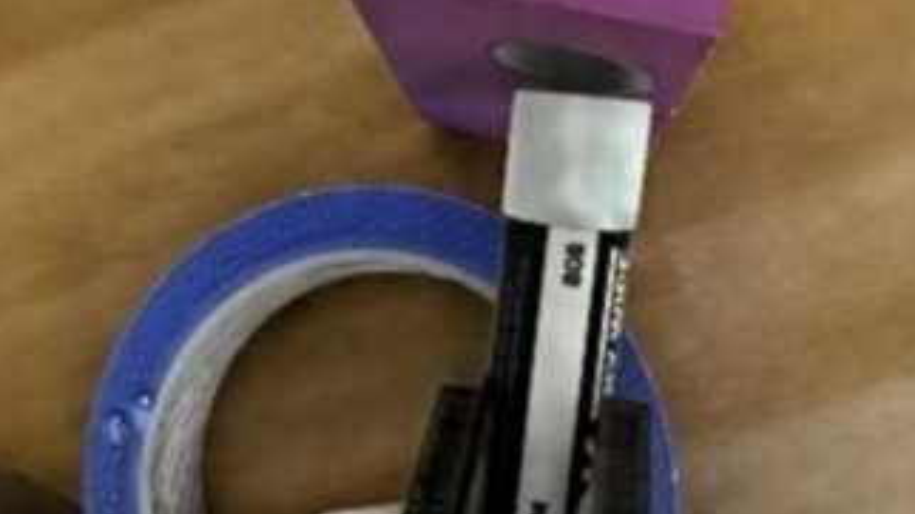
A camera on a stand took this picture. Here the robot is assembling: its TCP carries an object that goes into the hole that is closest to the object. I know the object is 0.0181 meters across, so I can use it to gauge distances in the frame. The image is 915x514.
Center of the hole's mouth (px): (567, 68)
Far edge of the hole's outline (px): (563, 86)
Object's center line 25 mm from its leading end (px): (561, 280)
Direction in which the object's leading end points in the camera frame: [0.10, -0.99, -0.12]
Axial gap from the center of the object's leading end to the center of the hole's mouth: 3 mm
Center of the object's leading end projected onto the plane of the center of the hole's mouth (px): (587, 76)
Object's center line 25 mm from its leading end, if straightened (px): (539, 278)
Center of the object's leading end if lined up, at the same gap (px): (562, 89)
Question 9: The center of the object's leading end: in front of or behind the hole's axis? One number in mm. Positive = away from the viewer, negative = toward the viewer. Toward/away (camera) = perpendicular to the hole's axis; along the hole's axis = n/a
2
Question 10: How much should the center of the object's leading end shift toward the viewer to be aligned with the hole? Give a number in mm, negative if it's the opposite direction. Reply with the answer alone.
2
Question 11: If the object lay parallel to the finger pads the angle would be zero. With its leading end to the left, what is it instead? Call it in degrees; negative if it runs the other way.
0.2
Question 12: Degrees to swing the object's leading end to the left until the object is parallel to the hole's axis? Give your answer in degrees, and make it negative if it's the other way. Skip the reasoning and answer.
-7.0
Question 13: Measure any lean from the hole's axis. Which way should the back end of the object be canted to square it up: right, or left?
It should be canted left.
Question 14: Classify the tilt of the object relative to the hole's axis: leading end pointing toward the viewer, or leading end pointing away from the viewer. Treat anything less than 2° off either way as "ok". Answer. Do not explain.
Toward
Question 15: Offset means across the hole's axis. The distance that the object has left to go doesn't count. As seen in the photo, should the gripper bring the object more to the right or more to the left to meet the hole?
It should bring it more to the left.
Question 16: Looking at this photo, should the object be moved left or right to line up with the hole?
It should be moved left.
